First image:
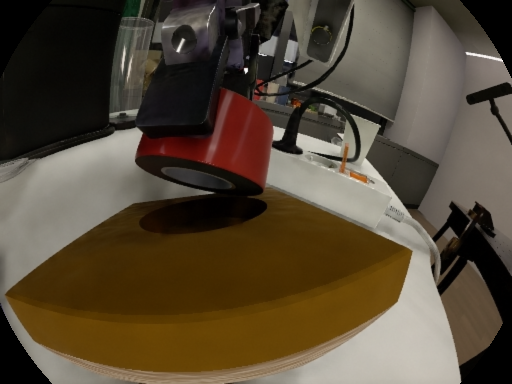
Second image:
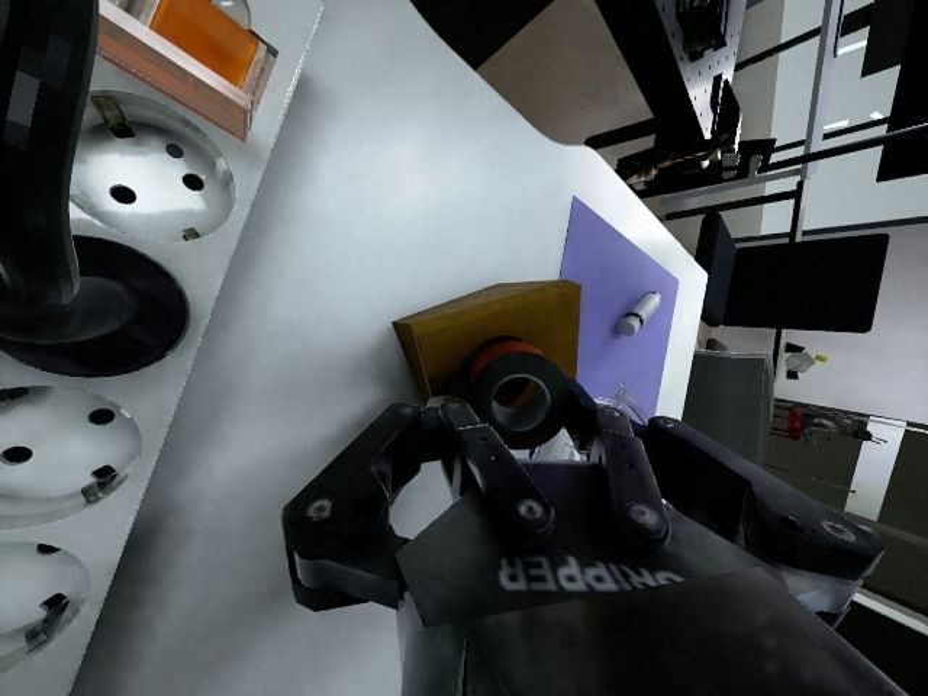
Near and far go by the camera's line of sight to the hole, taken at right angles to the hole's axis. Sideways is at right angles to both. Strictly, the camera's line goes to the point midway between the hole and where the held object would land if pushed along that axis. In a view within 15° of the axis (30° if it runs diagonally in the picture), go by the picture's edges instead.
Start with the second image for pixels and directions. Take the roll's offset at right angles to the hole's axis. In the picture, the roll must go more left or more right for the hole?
More left
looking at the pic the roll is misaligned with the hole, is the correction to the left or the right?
to the left
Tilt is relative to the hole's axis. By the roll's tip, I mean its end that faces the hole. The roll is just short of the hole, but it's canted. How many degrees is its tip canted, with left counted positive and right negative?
-6°
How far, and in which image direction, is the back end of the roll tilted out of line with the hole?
6° to the left
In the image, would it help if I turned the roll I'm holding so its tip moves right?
No
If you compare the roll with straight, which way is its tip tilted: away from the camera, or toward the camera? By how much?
Away from the camera, 25 degrees
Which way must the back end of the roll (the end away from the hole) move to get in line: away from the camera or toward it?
Away from the camera
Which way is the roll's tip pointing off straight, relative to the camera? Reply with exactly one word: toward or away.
away
